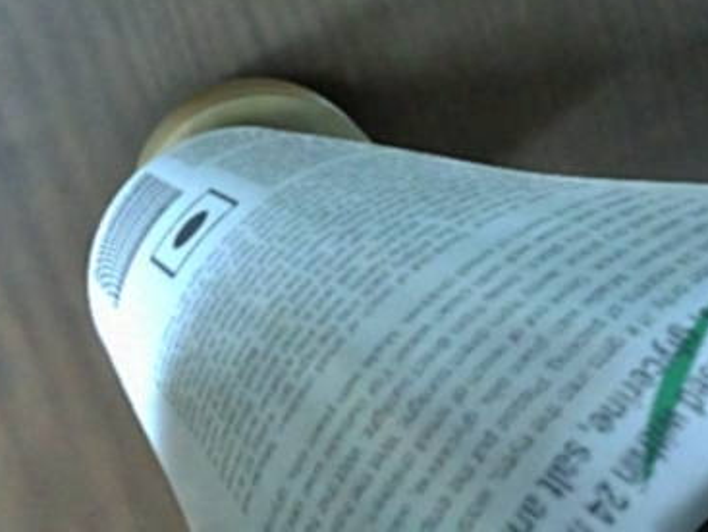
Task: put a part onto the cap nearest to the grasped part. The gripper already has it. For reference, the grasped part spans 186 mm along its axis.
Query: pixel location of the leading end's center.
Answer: (237, 265)

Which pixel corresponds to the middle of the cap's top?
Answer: (267, 219)

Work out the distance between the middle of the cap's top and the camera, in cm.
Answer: 22.2 cm

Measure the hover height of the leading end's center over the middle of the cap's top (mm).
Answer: 10.9 mm

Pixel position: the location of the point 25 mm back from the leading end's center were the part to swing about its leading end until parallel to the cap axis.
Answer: (251, 313)

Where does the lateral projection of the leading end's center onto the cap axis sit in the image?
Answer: (274, 236)

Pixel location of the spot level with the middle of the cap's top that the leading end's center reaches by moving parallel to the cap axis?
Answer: (232, 247)

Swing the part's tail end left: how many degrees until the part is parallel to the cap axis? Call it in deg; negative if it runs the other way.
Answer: 12

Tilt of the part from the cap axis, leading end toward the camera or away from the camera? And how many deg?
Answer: Away, 5°

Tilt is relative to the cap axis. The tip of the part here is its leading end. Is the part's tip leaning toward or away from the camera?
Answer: It's leaning away from the camera.

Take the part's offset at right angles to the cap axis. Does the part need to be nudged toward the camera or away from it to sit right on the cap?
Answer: Toward it

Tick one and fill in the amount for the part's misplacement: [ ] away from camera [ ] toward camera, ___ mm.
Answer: Away from camera, 2.7 mm
